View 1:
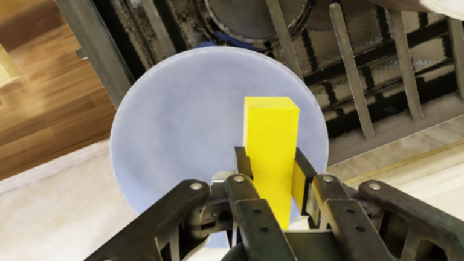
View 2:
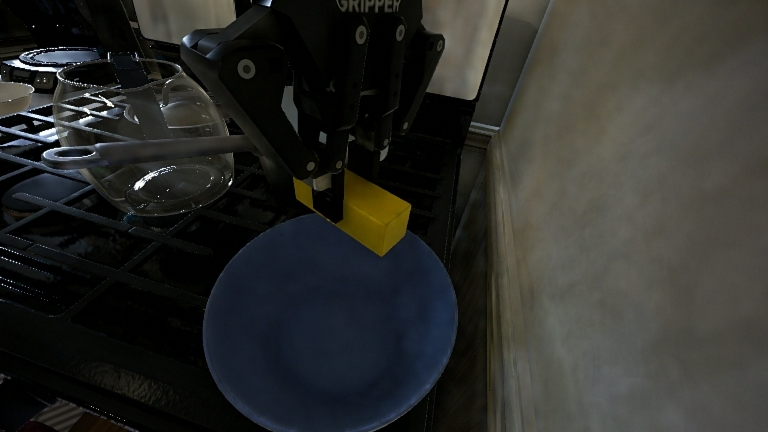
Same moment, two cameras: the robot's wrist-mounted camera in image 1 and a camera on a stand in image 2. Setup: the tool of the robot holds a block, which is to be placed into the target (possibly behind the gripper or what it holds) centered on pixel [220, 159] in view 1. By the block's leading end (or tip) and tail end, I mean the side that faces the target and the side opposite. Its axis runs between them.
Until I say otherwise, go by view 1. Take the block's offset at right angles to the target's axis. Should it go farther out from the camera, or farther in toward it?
Farther out from the camera, 12.7 mm.
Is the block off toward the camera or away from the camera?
toward the camera
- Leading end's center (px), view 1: [263, 159]
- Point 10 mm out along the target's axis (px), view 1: [221, 164]
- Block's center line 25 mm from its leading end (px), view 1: [269, 178]
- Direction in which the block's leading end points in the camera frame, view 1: [-0.03, -0.32, 0.95]
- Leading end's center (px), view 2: [348, 216]
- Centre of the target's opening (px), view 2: [339, 288]
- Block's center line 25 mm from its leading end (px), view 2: [348, 187]
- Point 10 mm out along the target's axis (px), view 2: [339, 279]
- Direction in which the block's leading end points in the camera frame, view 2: [-0.10, 0.74, 0.67]
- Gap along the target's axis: 40.7 mm
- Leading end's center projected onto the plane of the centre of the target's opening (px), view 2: [347, 254]
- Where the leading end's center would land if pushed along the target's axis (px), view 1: [255, 137]
